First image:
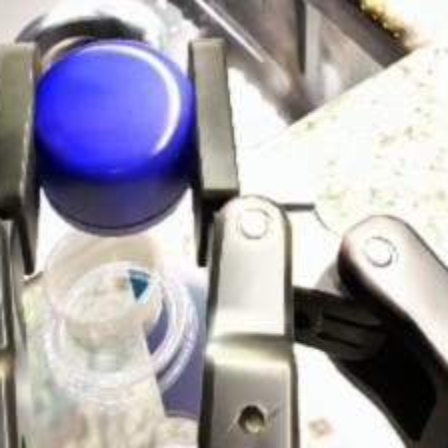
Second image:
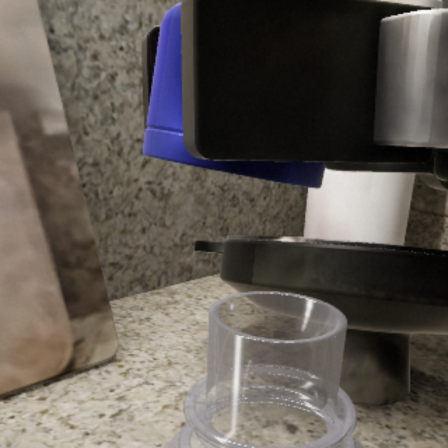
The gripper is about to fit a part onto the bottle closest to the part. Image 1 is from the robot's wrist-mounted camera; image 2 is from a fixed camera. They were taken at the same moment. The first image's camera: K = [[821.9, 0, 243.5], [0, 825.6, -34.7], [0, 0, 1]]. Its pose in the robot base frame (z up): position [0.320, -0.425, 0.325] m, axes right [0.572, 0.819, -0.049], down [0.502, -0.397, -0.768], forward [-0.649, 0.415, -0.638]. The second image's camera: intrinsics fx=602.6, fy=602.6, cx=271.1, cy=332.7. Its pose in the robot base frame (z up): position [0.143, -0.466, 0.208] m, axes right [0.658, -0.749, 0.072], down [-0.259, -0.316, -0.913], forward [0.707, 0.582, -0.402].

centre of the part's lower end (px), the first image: [118, 163]
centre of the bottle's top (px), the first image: [102, 268]
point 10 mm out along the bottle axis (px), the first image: [94, 242]
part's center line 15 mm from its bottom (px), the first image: [114, 124]
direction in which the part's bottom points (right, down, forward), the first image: [-0.06, 0.67, 0.74]
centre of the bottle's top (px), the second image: [278, 315]
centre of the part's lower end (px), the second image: [232, 171]
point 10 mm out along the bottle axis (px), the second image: [282, 262]
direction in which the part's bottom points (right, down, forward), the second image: [-0.18, 0.95, 0.26]
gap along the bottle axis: 24.3 mm
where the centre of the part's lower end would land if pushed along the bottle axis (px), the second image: [226, 303]
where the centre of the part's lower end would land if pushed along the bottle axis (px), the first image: [135, 232]
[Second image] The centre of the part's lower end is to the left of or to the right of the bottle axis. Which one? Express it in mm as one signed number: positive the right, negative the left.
-9.6
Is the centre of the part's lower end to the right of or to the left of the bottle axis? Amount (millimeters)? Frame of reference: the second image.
left, 9.6 mm
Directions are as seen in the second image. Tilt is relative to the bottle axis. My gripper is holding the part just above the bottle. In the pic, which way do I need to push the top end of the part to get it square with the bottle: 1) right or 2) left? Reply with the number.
2
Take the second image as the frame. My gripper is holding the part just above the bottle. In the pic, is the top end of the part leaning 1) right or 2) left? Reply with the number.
1
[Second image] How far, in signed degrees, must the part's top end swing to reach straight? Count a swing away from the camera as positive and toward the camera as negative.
-8°
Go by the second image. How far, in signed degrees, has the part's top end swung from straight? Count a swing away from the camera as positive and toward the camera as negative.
+8°
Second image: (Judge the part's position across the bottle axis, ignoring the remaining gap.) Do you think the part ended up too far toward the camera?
No
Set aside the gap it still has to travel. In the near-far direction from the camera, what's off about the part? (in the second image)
It's too far from the camera.
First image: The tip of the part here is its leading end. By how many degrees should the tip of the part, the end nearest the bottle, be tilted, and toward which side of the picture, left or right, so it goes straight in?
3° to the right
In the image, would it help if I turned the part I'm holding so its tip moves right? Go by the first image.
Yes
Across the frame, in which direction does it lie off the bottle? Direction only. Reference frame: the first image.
right
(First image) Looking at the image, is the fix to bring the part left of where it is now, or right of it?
The fix is to bring it left.
